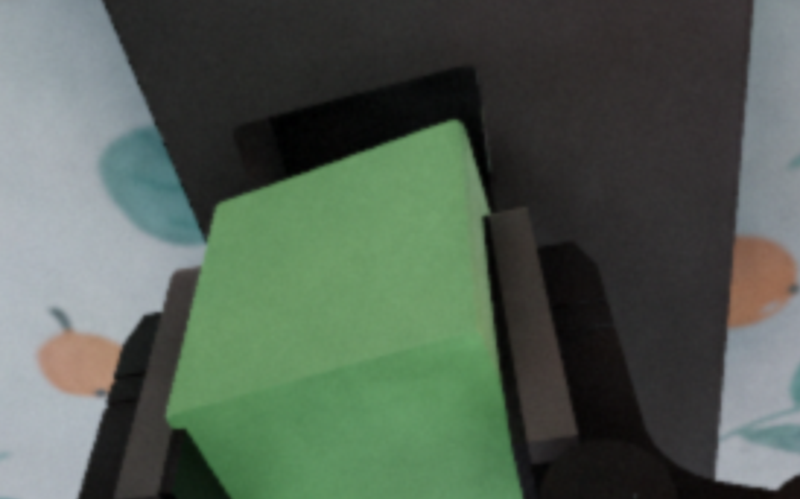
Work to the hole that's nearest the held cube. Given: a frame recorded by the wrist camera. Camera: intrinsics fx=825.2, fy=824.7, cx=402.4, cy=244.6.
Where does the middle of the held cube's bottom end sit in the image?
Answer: (371, 248)
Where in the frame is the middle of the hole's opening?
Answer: (374, 192)
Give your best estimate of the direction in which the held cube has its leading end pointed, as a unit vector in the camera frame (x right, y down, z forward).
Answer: [-0.02, -0.66, 0.75]
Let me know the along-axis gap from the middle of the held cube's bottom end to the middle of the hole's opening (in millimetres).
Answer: 12.4
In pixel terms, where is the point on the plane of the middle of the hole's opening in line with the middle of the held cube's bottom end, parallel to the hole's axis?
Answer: (373, 200)
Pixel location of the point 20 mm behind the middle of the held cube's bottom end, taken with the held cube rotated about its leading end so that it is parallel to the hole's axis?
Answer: (368, 342)
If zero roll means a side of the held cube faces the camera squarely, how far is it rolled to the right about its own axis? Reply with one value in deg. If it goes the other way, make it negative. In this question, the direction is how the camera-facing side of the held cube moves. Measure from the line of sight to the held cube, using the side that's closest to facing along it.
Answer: -18.6
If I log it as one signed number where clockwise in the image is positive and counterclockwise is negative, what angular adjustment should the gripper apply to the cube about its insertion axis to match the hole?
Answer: 6.3°
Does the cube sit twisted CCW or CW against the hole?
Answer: It sits twisted 6.3° CCW.
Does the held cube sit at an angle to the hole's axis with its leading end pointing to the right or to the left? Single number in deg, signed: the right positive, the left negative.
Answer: -1.0
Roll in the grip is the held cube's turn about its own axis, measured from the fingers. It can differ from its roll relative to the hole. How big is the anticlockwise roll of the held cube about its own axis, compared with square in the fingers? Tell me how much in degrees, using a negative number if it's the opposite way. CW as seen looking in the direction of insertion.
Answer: +4.8
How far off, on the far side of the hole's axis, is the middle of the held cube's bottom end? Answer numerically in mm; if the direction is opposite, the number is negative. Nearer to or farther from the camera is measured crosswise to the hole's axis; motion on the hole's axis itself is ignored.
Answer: +1.8
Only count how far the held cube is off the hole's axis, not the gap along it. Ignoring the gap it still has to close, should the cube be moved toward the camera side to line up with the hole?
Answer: Yes
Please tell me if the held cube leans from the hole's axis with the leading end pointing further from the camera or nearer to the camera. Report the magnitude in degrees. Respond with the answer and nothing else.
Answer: 2.5° nearer
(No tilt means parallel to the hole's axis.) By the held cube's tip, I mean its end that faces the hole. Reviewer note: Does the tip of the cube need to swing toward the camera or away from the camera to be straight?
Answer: The tip needs to swing 2.5° away from the camera.
